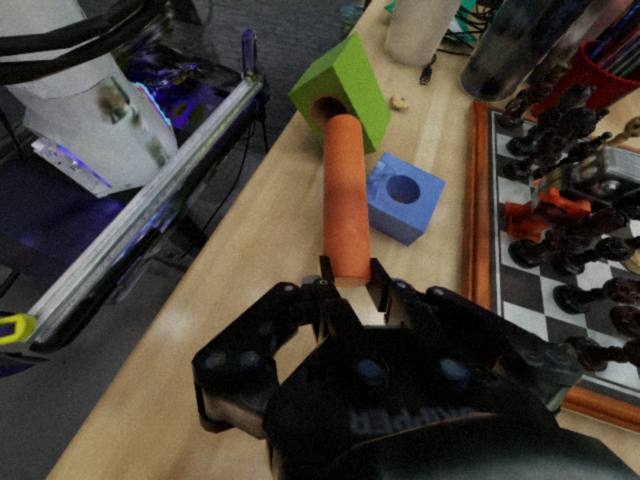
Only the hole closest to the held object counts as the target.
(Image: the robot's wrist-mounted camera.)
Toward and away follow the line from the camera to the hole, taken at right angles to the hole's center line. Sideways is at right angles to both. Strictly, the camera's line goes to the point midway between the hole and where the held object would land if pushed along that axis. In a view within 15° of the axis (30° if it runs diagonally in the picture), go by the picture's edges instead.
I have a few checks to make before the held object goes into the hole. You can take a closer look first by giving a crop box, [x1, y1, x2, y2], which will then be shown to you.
[220, 40, 460, 280]
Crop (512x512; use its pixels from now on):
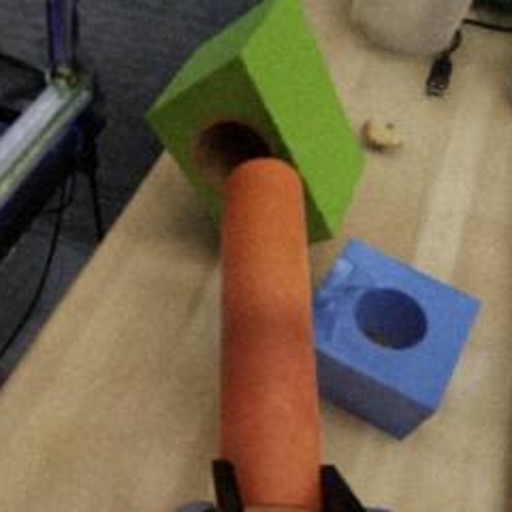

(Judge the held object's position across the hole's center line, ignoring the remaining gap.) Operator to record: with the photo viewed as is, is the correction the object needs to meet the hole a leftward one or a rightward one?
Leftward

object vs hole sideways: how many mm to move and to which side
17.2 mm, left

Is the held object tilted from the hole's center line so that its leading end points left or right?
left

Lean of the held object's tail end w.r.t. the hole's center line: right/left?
right

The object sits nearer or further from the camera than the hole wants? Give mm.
Nearer, 9.3 mm.

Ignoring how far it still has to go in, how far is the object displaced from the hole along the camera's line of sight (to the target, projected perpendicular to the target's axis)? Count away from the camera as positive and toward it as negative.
-9.3 mm

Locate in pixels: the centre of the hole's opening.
(235, 164)

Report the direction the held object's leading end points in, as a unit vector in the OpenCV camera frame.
[0.02, -0.92, 0.39]

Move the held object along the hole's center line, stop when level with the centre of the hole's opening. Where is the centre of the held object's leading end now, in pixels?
(274, 171)
